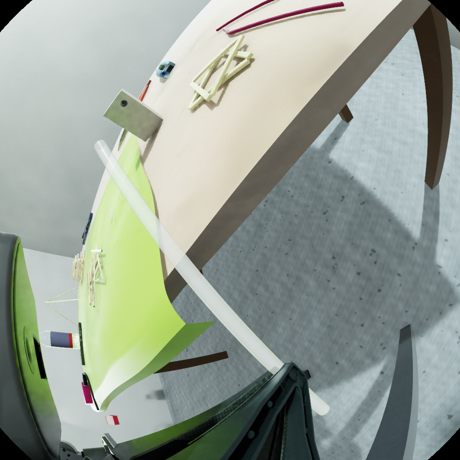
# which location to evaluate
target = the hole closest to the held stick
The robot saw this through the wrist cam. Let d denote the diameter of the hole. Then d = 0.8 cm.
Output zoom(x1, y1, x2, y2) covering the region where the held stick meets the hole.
zoom(60, 70, 190, 200)
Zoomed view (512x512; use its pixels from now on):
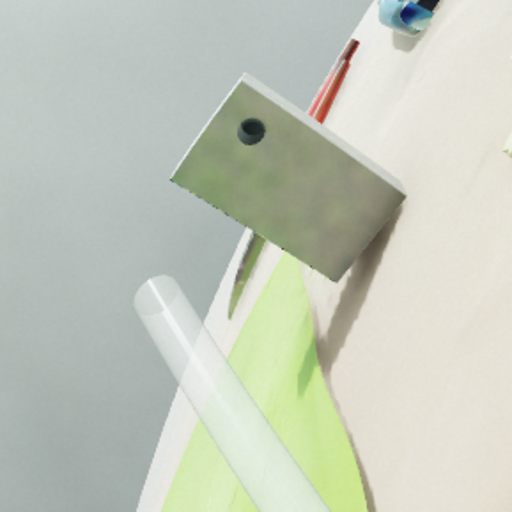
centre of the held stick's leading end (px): (155, 295)
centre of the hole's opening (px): (251, 131)
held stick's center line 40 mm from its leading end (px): (273, 480)
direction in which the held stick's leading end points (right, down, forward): [-0.65, -0.76, 0.10]
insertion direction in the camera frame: [-0.38, -0.68, 0.62]

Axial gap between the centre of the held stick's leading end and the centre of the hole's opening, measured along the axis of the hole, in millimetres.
Can't tell exactly from nearly end-on: roughly 106 to 133 mm. A side view would settle it.
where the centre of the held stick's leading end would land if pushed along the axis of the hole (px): (220, 140)
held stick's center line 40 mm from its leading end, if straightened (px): (112, 429)

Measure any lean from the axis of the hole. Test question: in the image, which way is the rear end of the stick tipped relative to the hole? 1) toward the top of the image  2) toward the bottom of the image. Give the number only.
2

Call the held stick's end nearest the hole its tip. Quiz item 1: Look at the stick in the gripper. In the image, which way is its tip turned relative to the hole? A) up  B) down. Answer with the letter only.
A

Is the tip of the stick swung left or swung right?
It's swung left.

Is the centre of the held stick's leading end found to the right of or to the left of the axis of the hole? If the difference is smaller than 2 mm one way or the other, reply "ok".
left

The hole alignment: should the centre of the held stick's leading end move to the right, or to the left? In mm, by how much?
right, 9.0 mm
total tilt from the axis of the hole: 34 degrees
